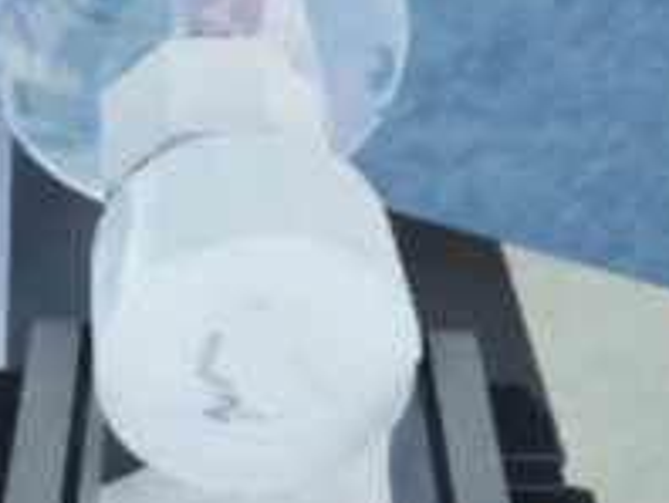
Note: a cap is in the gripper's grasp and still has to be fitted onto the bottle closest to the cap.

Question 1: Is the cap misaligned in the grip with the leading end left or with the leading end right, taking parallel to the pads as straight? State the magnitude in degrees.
left, 5°
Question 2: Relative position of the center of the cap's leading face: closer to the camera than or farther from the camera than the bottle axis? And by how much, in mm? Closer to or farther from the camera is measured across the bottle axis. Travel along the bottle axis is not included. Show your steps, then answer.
Leading end at (241, 254), bottle at (222, 223)
Gap along the axis ≈ 5.0 mm
Pushed straight on, it lands at (237, 225)
Its miss has a component of 3.5 px farther from the camera
Scale that way ≈ 6.64 px/mm
Offset = 3.5 / 6.64 = 0.5 mm
Final answer: farther, 0.5 mm
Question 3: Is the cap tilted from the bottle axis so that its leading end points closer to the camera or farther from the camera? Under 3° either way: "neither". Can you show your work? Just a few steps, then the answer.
If it were straight, the cap would be seen about 43° from end-on
It's seen about 36° from end-on
Its tail end leans 43 - 36 = 7° closer to the camera, so its leading end points farther from the camera
Final answer: farther
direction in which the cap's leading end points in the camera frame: [-0.08, -0.62, 0.78]
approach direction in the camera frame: [-0.08, -0.71, 0.70]
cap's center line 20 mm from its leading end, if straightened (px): (258, 387)
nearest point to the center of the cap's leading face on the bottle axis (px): (226, 253)
